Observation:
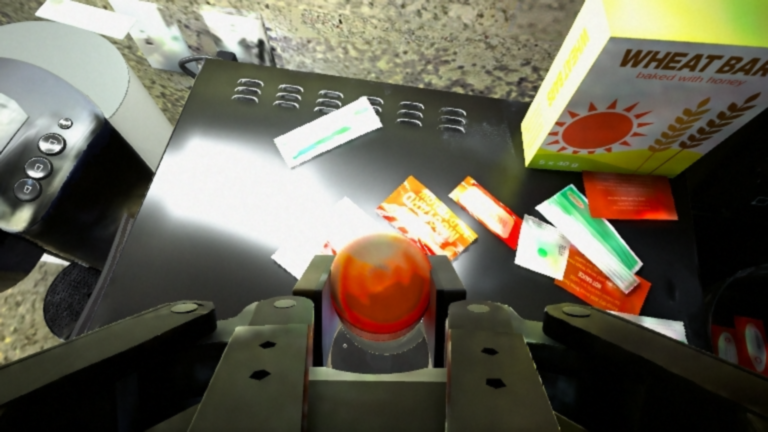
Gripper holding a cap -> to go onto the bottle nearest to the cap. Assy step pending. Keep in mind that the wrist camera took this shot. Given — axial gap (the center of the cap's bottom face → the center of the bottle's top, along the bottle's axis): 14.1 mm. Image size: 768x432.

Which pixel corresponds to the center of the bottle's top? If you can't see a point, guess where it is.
(386, 302)
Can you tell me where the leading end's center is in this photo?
(380, 291)
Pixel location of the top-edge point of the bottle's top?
(386, 255)
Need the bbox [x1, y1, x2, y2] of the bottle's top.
[336, 255, 435, 353]
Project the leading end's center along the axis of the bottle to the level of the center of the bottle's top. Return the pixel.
(380, 302)
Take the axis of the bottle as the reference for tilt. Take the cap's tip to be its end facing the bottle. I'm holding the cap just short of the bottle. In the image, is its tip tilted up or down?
Up
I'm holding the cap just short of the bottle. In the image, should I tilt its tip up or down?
Down
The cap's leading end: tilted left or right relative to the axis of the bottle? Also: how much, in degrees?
Left, 0.2°
